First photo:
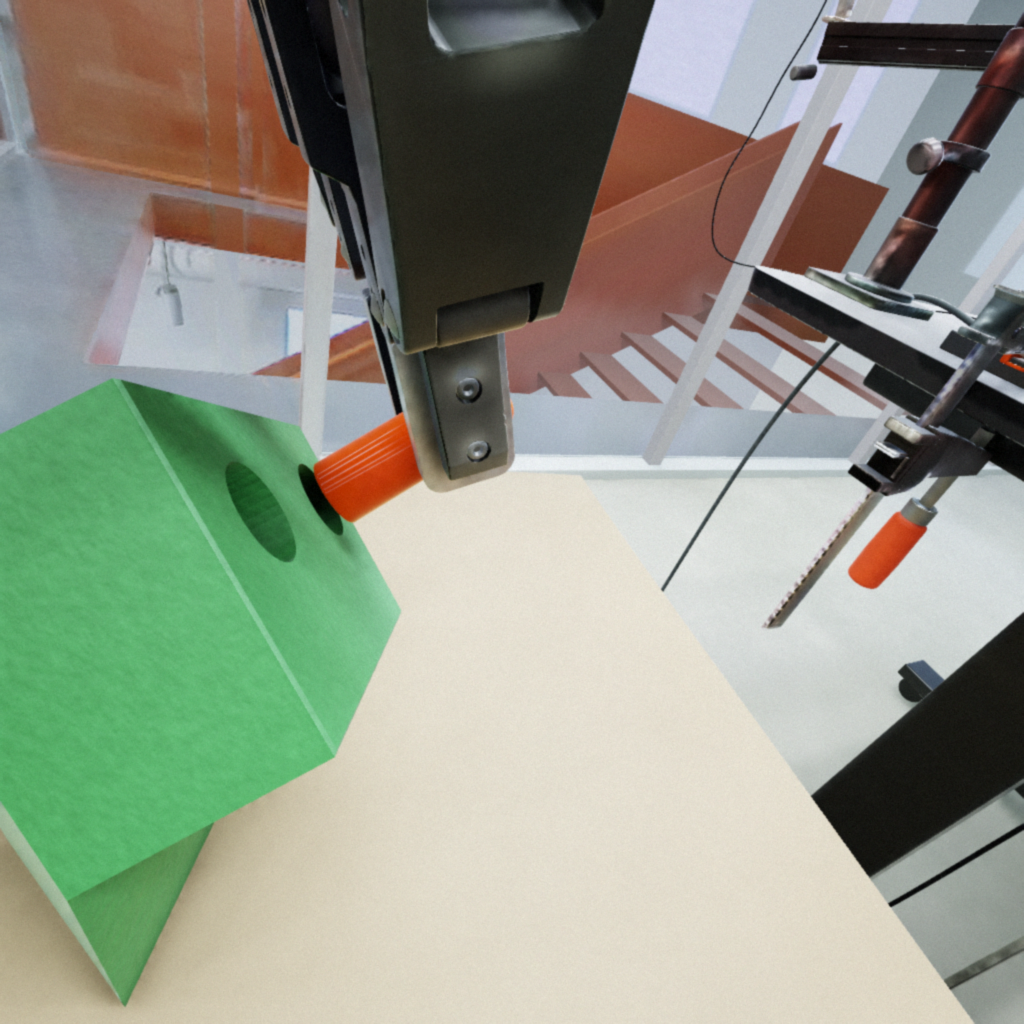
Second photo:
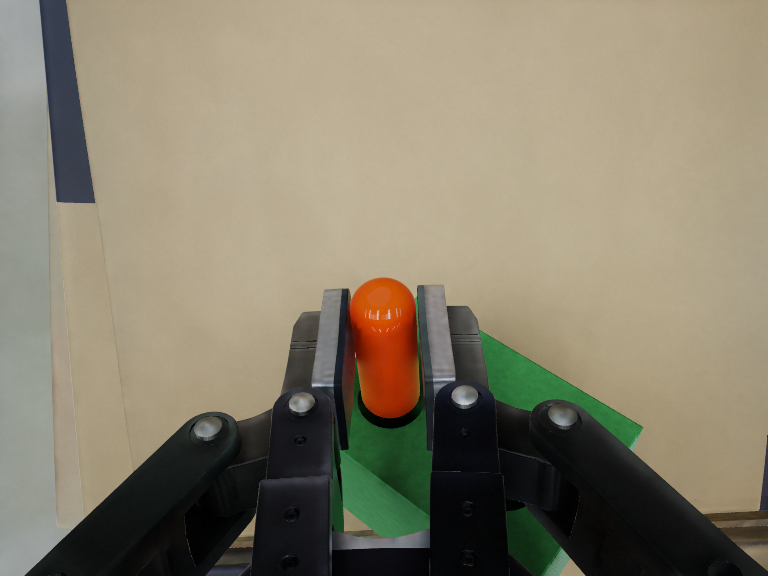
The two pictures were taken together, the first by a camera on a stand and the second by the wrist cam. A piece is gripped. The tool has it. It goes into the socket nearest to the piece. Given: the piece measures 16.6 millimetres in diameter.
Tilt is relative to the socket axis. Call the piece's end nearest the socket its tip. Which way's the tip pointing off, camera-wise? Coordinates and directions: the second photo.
Away from the camera.

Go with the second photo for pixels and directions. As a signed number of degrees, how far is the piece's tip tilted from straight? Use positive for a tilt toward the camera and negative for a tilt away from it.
-4°

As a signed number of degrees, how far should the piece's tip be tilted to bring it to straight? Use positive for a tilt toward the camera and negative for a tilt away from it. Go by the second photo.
+4°
